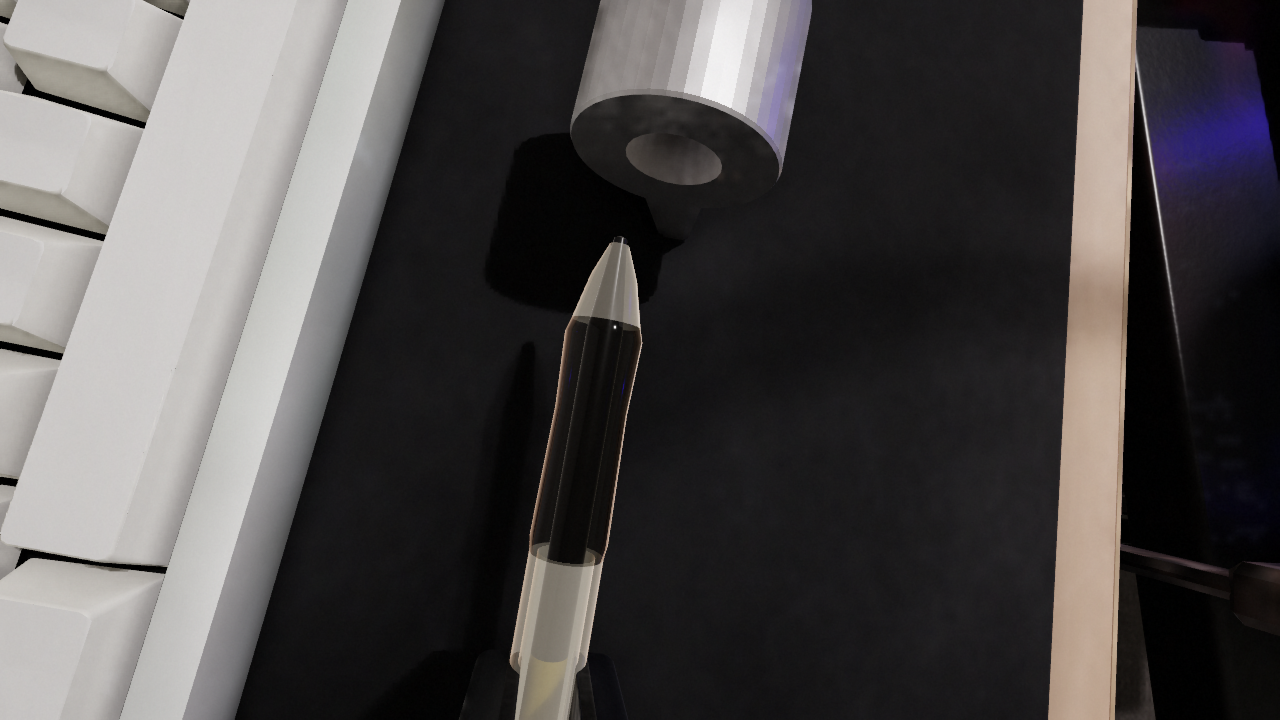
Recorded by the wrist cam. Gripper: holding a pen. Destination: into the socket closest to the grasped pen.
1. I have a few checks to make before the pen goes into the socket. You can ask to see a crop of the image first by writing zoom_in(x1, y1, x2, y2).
zoom_in(330, 70, 850, 590)
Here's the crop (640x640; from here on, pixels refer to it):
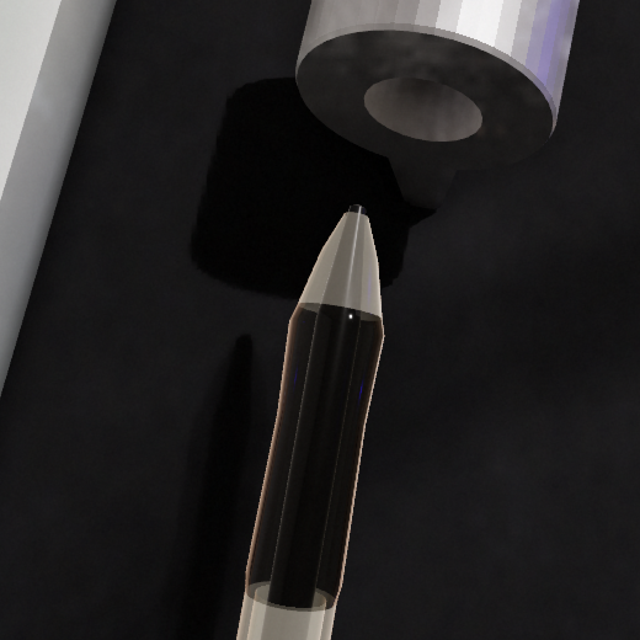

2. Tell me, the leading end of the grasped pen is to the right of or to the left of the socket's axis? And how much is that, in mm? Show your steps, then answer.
Leading end at x=358, y=204, socket at x=422, y=112
Gap along the axis ≈ 13.9 mm
Pushed straight in, it lands at x=381, y=99
Its miss has a component of 42.5 px to the left
Scale that way ≈ 7.96 px/mm
Offset = 42.5 / 7.96 = 5.3 mm
Answer: Left, 5.3 mm

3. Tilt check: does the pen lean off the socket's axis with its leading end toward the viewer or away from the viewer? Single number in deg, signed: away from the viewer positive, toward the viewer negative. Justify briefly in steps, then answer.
If it were straight, the pen would be seen about 71° from end-on
It's seen about 73° from end-on
Its back end leans 73 - 71 = 2° away from the viewer, so its leading end points toward the viewer
Answer: -2

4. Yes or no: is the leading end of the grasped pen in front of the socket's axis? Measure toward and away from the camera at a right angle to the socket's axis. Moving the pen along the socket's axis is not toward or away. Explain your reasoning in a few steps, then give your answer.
Leading end at x=358, y=204, socket at x=422, y=112
Gap along the axis ≈ 13.9 mm
Pushed straight in, it lands at x=381, y=99
Its miss has a component of 2.4 px toward the viewer
Scale that way ≈ 3.92 px/mm
Offset = 2.4 / 3.92 = 0.6 mm
Answer: Yes

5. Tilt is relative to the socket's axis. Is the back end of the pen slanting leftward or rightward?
It slants rightward.

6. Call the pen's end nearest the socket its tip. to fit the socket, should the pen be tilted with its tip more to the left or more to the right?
right
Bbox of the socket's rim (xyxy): [363, 77, 482, 141]
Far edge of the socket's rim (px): x=415, y=138
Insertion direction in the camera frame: [0.21, -0.97, 0.12]
